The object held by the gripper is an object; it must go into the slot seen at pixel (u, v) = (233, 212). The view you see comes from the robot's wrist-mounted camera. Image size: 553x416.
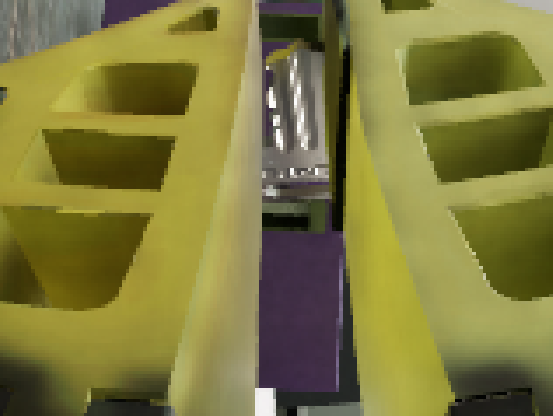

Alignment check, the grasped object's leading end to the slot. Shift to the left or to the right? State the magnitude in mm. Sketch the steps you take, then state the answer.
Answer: Leading end at (312, 195), slot at (233, 212)
Gap along the axis ≈ 25.9 mm
Pushed straight in, it lands at (313, 214)
Its miss has a component of 79.8 px to the right
Scale that way ≈ 5.28 px/mm
Offset = 79.8 / 5.28 = 15.1 mm
=> Left, 15.1 mm

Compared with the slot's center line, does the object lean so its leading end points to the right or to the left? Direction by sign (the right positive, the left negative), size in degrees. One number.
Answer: 1

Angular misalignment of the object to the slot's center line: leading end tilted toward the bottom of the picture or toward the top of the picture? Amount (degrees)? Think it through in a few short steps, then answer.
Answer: Leading end at (312, 195)
50 mm back along its center line: (297, 50)
If it were straight, that would be at (309, 129)
The difference has a component of 81.3 px toward the top of the picture
At about 8.39 px/mm, that's 81.3 / 8.39 = 9.7 mm
Its tail end leans asin(9.7 / 50) = 11° that way, so its leading end points toward the bottom of the picture
=> Down, 11°

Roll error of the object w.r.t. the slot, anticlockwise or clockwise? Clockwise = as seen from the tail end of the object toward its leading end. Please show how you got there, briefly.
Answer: Across its leading end, its midline runs from (251, 198) to (374, 189)
Matched to the slot, that would run from (251, 193) to (374, 195)
So it's rolled about 6° anticlockwise
=> Anticlockwise

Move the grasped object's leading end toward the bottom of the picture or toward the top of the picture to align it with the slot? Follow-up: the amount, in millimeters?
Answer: Up, 0.5 mm

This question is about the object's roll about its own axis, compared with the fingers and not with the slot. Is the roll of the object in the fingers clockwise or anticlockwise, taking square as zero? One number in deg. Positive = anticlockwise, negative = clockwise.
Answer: 1
